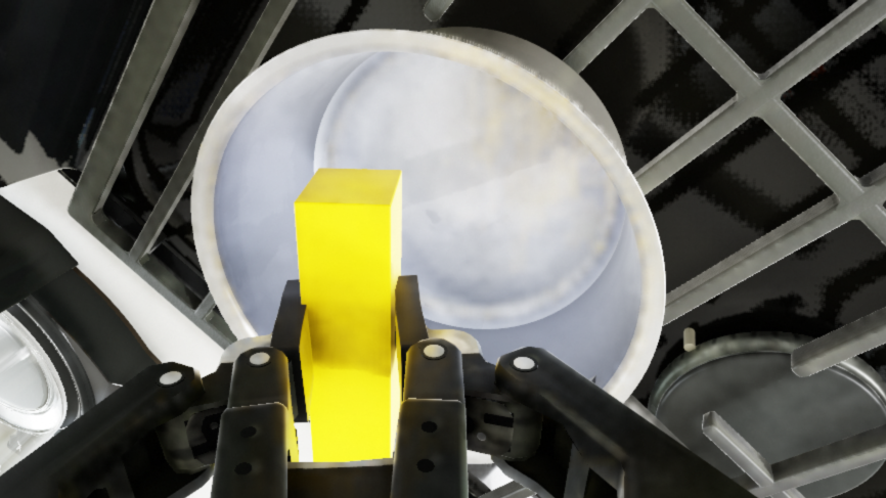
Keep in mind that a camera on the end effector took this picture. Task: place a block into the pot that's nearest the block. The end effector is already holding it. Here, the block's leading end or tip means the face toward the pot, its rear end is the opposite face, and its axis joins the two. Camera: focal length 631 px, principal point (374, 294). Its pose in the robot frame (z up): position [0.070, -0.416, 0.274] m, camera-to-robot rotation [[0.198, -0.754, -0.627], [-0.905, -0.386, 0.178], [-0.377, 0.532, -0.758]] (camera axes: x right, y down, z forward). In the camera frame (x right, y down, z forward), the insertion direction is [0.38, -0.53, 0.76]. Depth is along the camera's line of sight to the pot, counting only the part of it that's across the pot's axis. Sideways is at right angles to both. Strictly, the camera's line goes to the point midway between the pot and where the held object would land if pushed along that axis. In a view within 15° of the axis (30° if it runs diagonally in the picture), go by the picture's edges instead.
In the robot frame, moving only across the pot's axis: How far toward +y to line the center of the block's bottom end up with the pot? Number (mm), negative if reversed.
-7.4
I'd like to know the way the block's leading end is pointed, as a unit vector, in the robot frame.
[-0.17, 0.22, -0.96]
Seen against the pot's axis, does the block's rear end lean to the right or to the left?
Right
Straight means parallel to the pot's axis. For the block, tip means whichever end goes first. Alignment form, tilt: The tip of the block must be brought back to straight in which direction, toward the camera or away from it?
The tip must be brought back 13° toward the camera.
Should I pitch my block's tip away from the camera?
No.
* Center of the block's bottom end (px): (362, 299)
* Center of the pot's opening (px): (400, 287)
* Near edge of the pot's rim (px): (538, 94)
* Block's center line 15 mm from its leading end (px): (355, 324)
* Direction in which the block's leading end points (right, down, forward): [0.13, -0.46, 0.88]
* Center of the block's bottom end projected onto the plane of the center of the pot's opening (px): (380, 275)
